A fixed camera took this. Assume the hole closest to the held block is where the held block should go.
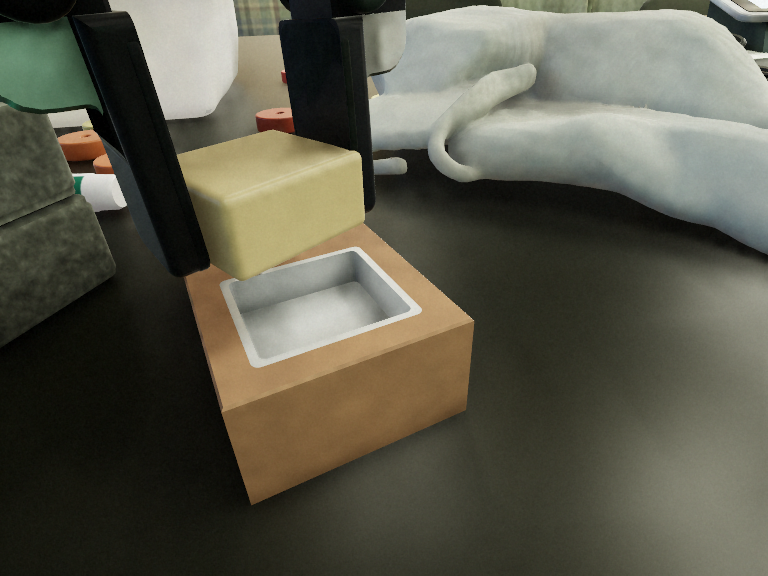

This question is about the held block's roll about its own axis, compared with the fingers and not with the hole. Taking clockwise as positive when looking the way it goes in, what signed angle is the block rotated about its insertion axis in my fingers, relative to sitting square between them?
-10°
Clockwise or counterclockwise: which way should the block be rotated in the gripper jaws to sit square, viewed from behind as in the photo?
Clockwise
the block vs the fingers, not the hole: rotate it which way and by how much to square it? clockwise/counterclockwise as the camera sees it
clockwise, 10°
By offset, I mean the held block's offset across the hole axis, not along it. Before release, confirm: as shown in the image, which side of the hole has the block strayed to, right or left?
Left
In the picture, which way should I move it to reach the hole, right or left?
right
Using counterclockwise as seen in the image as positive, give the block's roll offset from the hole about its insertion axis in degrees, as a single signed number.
21
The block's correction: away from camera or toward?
Toward the camera.
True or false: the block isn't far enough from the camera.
False
